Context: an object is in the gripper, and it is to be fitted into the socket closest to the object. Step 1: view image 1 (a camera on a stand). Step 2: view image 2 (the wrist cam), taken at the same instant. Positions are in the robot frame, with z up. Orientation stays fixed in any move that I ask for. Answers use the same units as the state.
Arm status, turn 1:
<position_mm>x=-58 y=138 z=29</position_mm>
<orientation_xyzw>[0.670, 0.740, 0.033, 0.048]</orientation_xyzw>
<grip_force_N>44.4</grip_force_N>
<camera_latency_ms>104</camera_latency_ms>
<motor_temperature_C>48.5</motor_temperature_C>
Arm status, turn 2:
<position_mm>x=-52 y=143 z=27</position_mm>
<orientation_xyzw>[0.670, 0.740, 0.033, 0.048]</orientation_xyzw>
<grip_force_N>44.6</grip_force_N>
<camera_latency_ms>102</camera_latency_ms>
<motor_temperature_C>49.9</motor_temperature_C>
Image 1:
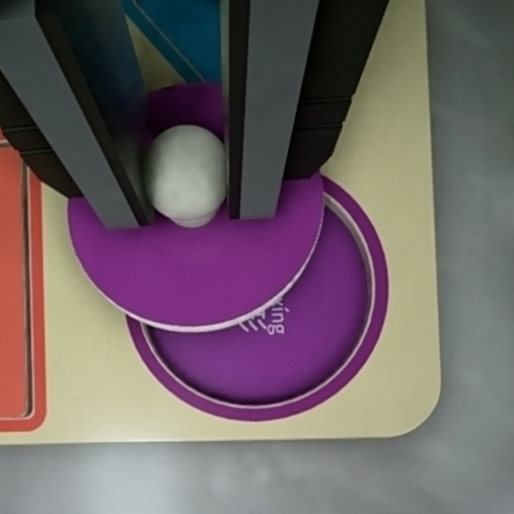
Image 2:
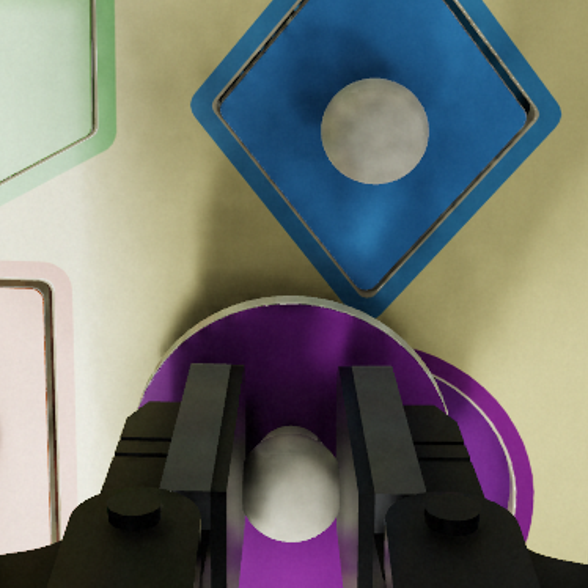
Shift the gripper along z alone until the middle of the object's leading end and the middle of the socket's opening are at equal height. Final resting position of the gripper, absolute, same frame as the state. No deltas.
x=-52 y=143 z=19
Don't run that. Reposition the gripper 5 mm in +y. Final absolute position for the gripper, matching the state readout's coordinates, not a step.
x=-52 y=148 z=27
